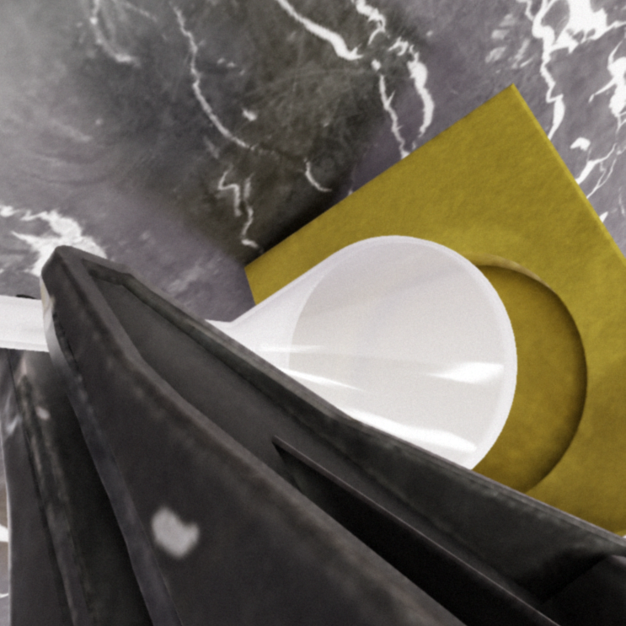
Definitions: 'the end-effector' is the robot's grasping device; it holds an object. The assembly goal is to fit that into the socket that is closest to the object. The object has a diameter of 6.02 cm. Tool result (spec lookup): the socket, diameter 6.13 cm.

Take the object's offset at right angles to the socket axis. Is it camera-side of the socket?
No.

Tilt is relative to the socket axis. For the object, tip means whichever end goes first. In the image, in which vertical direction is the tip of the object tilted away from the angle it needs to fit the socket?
Up
